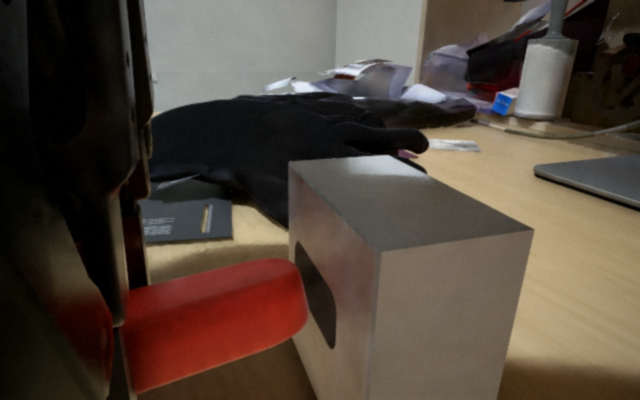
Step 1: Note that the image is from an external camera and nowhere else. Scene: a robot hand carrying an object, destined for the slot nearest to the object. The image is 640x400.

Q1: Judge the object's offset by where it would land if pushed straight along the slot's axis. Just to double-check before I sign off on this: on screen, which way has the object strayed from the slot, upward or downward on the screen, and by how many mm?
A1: Upward, 1 mm
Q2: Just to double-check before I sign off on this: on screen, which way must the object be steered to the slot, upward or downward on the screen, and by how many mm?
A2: Downward, 1 mm
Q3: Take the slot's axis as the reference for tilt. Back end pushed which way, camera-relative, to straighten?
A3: Toward the camera.
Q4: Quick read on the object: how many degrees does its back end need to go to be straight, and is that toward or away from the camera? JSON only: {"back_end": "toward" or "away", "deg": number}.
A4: {"back_end": "toward", "deg": 7}
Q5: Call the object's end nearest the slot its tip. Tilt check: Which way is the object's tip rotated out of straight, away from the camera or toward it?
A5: The tip is rotated 7° toward the camera.
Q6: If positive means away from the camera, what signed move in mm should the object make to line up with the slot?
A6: +4 mm
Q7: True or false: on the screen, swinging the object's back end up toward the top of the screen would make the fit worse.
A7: False
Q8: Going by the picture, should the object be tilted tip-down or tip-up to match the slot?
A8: tip-down
